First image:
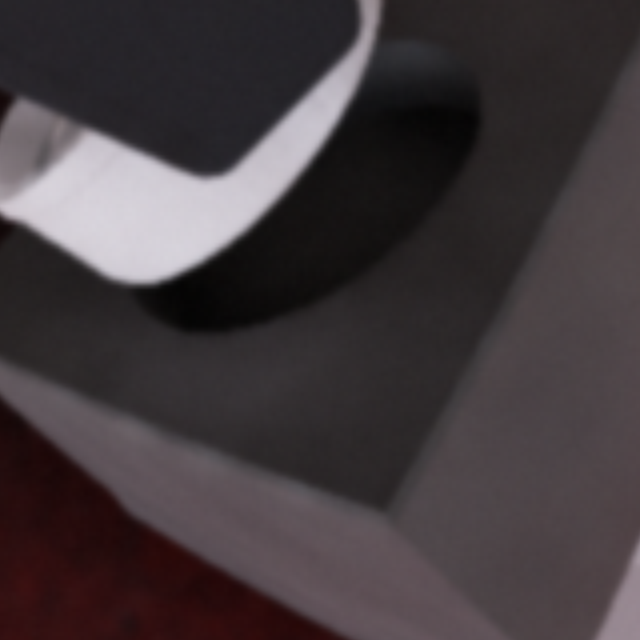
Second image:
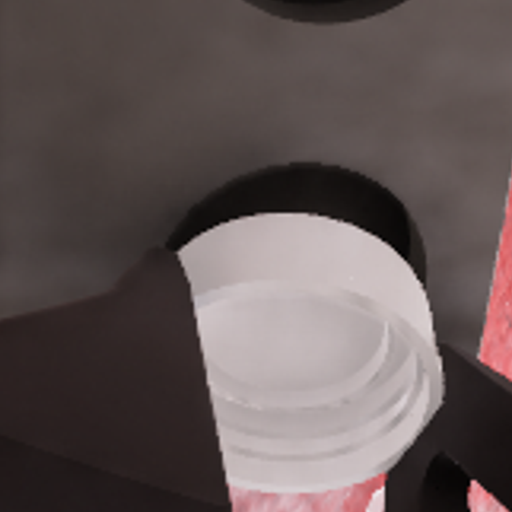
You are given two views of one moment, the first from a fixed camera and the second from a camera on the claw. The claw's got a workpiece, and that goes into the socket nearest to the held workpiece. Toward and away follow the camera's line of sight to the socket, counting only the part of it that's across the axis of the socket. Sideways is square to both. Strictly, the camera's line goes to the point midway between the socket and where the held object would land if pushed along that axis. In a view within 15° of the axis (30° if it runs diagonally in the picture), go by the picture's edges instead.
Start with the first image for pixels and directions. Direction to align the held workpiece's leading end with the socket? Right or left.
right

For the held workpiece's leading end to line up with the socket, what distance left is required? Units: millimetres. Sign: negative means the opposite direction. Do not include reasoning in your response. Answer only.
-1.1

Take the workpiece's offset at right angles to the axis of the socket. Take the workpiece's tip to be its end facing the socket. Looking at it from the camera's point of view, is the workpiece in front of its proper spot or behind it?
behind
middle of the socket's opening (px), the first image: [292, 170]
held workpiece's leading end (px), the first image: [240, 118]
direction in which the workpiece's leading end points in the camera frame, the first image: [0.66, 0.57, 0.49]
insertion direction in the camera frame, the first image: [0.45, 0.72, 0.52]
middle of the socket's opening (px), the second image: [293, 288]
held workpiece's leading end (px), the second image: [289, 316]
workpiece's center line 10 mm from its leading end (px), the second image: [286, 374]
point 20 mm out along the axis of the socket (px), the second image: [324, 379]
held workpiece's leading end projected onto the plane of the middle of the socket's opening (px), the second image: [281, 290]
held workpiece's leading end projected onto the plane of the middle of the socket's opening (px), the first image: [278, 171]
